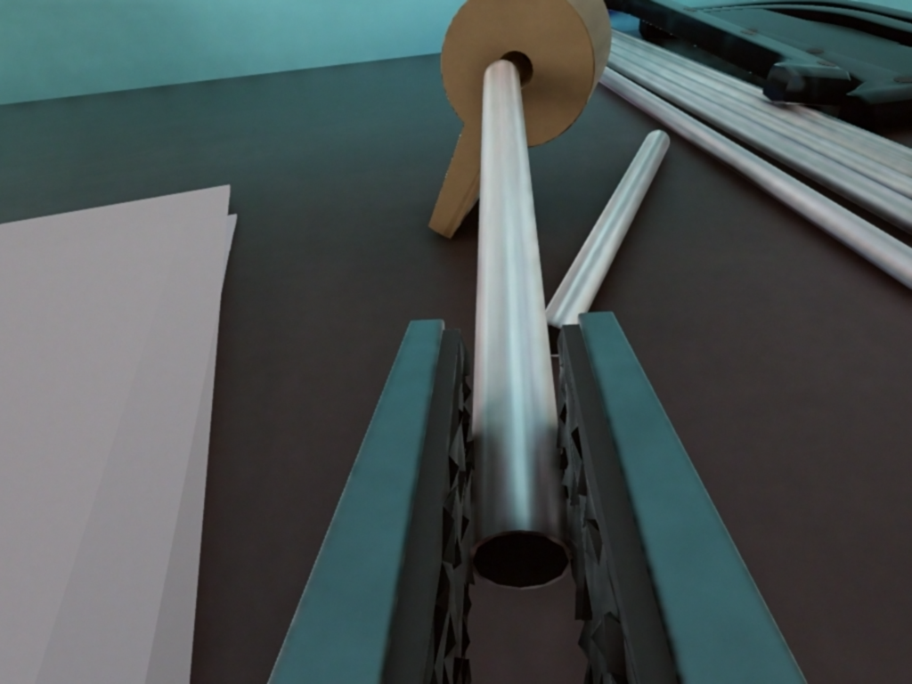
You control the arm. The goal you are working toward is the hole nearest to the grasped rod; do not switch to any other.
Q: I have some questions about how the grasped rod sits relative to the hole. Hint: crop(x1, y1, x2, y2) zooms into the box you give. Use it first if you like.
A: crop(440, 10, 570, 140)
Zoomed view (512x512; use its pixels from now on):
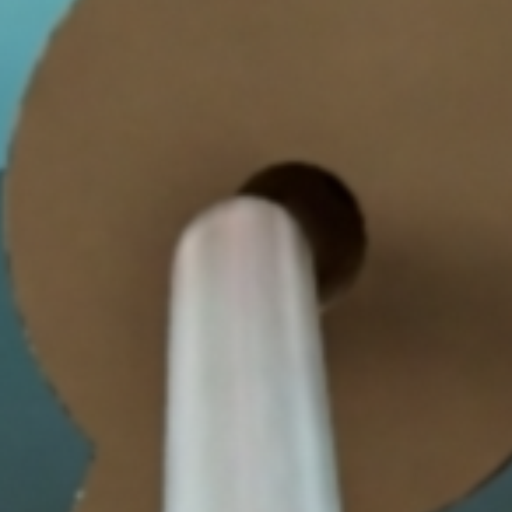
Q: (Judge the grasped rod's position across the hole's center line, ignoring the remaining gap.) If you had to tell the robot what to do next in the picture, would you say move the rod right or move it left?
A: I'd say move it right.
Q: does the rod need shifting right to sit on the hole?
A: yes
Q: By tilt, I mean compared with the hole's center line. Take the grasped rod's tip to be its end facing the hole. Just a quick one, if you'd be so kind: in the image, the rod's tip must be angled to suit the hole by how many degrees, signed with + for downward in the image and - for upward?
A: +2°
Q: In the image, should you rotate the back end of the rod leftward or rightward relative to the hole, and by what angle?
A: Leftward, 15°
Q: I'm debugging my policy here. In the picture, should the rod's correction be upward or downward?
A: Upward
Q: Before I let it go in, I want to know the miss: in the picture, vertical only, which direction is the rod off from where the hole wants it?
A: Down
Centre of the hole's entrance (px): [294, 240]
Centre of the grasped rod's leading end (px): [242, 270]
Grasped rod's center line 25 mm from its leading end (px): [246, 372]
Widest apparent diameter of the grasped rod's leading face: 145 px
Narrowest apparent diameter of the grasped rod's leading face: 137 px
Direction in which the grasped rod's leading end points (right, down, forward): [0.04, -0.63, 0.78]
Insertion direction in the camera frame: [0.31, -0.57, 0.76]
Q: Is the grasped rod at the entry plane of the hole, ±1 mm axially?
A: No
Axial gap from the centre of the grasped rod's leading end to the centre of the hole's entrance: 7.2 mm
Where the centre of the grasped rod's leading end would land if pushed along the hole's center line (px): [263, 248]
